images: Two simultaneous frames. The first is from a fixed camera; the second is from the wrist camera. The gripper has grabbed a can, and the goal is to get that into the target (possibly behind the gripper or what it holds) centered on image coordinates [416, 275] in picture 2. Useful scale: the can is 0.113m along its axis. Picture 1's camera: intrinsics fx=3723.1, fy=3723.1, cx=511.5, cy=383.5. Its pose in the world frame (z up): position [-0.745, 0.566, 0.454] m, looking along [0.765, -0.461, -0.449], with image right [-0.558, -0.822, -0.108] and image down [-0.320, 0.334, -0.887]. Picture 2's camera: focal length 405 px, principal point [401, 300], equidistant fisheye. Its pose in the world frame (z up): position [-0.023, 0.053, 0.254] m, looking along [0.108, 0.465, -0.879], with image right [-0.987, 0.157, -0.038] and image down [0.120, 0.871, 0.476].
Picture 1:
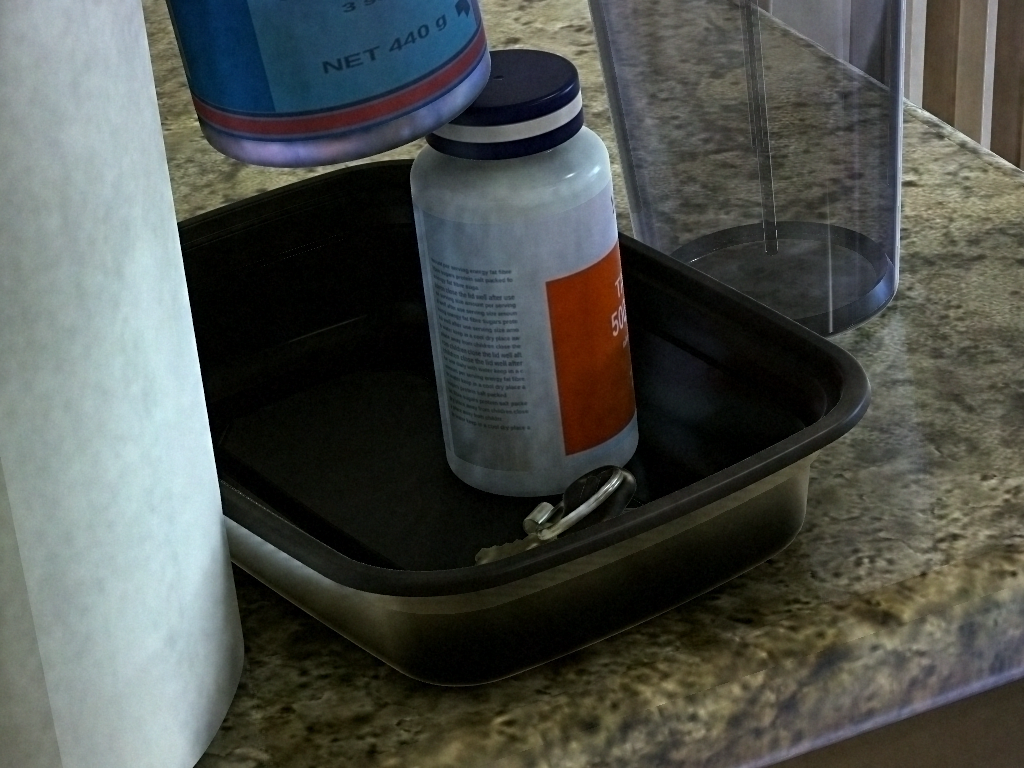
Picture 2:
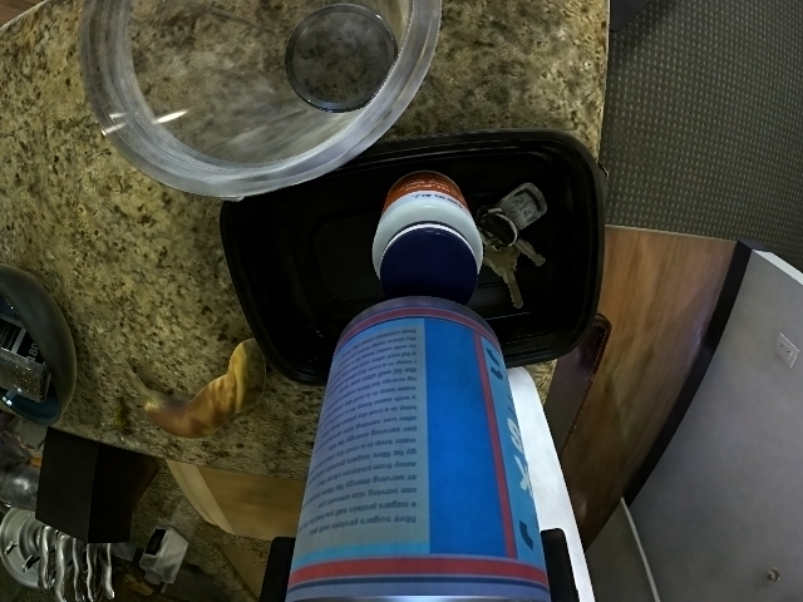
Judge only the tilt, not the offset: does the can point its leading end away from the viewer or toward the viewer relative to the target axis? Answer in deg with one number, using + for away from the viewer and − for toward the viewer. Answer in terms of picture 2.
-6

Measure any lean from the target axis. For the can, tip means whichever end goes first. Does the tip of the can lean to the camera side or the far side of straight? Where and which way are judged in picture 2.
It leans to the camera side, by 6°.

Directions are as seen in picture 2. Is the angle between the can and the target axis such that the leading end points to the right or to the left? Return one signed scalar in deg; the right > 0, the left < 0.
-1

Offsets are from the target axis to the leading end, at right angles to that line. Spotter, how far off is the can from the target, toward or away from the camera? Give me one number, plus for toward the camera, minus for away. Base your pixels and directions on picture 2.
-8.8 mm

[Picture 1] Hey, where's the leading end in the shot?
[347, 99]

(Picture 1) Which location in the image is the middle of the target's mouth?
[412, 345]

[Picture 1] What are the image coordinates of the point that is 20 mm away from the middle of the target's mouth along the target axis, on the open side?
[403, 274]

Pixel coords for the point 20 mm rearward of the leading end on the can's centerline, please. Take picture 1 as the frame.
[329, 25]

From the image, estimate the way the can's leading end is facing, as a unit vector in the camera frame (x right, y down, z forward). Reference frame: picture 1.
[0.20, 0.85, 0.49]

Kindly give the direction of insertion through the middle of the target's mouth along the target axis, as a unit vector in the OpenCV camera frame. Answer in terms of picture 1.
[0.11, 0.89, 0.45]

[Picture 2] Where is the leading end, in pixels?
[417, 362]

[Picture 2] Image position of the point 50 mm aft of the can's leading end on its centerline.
[418, 459]

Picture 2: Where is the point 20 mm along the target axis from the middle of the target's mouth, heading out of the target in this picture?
[415, 291]

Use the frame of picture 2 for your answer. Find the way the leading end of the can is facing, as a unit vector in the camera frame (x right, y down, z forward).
[0.02, -0.57, 0.82]

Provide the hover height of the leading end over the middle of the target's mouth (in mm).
70.4 mm

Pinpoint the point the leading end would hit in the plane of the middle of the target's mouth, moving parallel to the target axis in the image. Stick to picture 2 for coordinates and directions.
[418, 289]

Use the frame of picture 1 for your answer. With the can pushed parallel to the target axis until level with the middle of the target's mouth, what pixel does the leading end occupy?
[383, 356]

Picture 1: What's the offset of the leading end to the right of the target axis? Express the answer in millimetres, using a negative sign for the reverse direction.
-7.8
